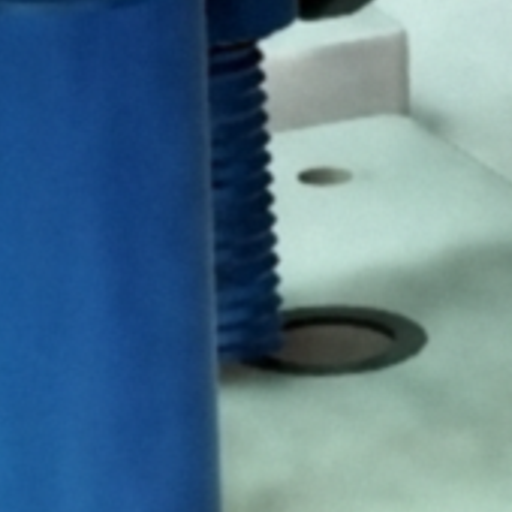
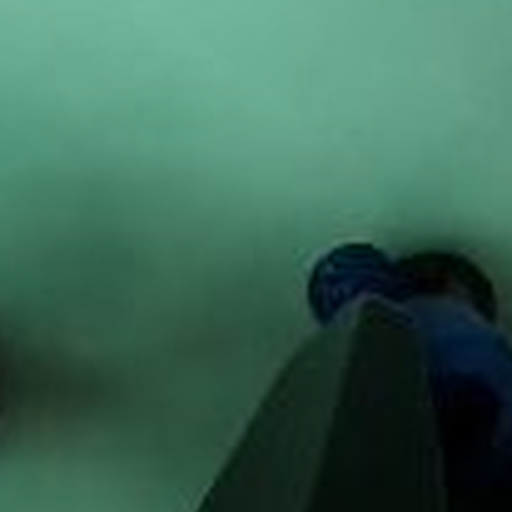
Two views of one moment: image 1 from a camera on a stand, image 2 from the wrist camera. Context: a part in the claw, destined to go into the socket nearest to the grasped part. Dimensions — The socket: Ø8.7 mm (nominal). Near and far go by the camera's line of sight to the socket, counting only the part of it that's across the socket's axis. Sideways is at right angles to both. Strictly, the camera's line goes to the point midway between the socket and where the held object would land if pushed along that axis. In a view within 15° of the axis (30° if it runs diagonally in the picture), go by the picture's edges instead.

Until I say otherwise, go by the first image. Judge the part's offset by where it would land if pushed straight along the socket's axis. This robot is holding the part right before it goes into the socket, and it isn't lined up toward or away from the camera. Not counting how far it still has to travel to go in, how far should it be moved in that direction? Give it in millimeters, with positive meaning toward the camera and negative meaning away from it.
-5.4 mm

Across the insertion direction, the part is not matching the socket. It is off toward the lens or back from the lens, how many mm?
Toward the lens, 5.4 mm.

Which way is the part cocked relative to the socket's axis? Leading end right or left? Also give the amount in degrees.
right, 2.4°

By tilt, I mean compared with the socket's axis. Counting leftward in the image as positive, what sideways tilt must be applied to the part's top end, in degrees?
-2.4°

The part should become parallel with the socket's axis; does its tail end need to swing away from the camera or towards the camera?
towards

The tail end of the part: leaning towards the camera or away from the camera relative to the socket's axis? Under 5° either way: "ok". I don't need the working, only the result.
away

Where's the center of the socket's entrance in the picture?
[326, 340]

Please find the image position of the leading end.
[221, 347]

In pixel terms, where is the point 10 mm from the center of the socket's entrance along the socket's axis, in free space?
[321, 190]

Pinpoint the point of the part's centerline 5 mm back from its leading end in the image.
[215, 269]

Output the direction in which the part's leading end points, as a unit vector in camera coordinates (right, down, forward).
[0.08, 0.96, 0.28]

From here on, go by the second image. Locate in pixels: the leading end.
[350, 285]

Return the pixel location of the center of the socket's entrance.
[427, 316]

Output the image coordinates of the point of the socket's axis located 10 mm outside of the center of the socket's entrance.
[452, 367]

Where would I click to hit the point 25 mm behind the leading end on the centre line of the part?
[438, 400]

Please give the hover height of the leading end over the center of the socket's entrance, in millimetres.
1.7 mm

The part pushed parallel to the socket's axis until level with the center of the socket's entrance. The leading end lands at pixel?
[347, 277]

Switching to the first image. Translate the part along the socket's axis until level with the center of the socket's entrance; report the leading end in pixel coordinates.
[222, 373]

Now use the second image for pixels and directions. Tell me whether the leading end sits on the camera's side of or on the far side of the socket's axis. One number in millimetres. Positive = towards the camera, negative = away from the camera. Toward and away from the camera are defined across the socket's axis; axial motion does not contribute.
6.8

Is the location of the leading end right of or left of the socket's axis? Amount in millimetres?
left, 5.2 mm

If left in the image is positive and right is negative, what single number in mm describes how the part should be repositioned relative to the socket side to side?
-5.2 mm
